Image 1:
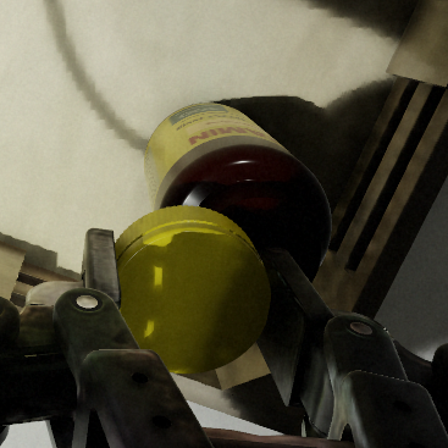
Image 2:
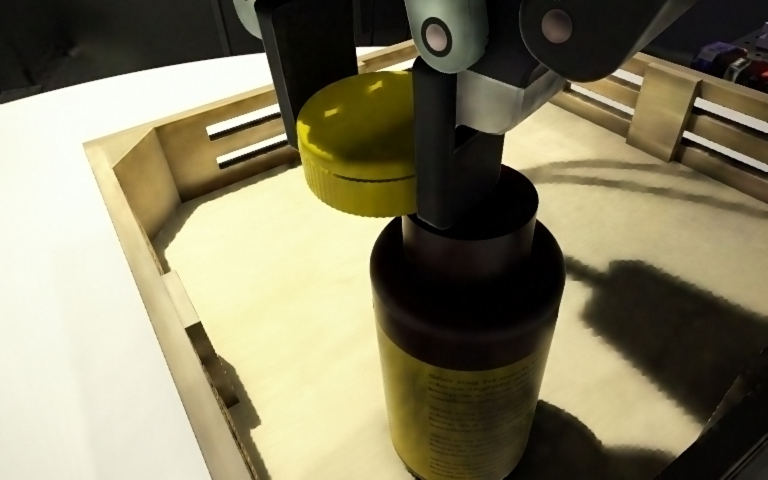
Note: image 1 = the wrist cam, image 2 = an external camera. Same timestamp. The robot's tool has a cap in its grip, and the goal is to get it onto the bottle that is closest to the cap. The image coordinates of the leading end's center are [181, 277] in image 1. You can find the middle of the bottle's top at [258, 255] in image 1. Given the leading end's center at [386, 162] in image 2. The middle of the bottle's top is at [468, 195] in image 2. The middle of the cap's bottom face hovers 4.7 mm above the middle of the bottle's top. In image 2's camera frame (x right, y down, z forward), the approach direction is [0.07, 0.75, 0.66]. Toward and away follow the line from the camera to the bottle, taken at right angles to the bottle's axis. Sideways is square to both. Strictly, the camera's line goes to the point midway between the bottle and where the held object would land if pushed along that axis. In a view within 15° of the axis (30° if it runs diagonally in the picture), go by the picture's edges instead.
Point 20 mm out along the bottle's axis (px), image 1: [277, 287]
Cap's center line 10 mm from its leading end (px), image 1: [187, 295]
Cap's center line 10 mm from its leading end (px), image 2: [383, 127]
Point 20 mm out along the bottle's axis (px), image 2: [472, 118]
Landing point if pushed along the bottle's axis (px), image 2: [387, 178]
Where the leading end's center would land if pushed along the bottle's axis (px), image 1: [179, 270]
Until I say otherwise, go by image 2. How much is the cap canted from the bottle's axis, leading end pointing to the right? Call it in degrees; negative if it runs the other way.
0
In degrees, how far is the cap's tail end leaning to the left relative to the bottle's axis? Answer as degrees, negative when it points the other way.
0
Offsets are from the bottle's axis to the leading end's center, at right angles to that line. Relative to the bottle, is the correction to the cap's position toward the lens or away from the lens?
Toward the lens
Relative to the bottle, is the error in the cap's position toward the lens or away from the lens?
Away from the lens
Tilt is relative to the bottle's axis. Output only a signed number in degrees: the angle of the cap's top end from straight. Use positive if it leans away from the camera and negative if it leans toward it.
-4
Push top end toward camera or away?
away
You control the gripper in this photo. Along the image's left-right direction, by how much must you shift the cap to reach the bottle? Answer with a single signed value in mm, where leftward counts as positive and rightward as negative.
-19.5 mm
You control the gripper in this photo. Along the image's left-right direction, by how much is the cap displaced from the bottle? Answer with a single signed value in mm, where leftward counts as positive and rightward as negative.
+19.5 mm
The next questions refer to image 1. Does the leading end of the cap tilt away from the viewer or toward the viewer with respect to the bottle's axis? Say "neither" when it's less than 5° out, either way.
neither
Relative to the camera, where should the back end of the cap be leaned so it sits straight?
Toward the camera
